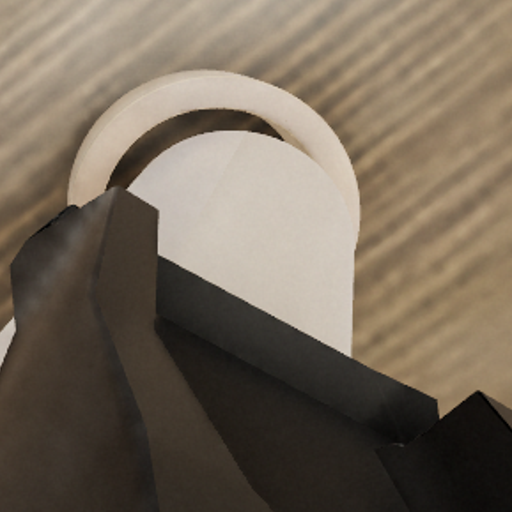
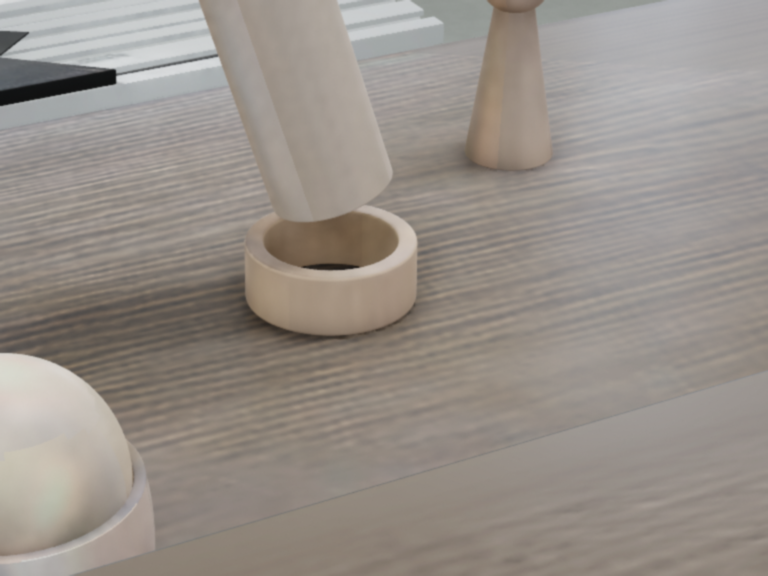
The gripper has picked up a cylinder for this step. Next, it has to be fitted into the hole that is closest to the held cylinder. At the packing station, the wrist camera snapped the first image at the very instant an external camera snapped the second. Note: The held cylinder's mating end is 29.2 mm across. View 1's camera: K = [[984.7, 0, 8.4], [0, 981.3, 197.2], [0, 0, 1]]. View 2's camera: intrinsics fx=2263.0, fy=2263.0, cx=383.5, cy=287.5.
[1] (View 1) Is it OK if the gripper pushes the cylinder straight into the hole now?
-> No. Tilt the cylinder's back end 16 degrees to the right and 5 degrees toward the top of the picture, pivoting on its leading end. Then guide it straight in.
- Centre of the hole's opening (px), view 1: [213, 221]
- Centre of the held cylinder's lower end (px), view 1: [233, 241]
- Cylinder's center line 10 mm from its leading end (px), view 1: [222, 266]
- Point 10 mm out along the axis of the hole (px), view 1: [225, 236]
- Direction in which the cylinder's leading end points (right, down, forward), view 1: [0.33, -0.25, 0.91]
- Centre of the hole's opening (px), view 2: [330, 238]
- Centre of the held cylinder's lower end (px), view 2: [332, 190]
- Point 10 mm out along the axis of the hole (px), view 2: [330, 199]
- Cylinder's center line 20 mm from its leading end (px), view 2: [307, 115]
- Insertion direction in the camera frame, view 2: [-0.01, 0.88, 0.47]
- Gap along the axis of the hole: 13 mm
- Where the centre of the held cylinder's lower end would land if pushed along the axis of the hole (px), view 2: [332, 238]
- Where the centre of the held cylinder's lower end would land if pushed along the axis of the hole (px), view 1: [217, 221]
